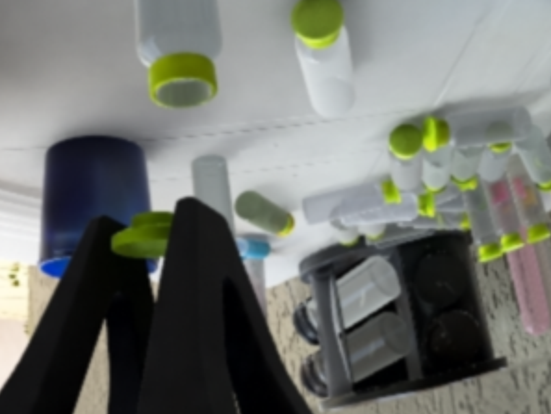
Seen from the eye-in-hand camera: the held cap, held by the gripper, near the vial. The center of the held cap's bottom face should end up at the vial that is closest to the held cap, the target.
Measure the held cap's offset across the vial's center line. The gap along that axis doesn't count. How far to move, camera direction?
3.5 mm toward the camera.
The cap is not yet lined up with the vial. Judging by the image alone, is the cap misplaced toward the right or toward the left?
Toward the left
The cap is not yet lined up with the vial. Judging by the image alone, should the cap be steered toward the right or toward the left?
Toward the right
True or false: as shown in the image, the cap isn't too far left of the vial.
False
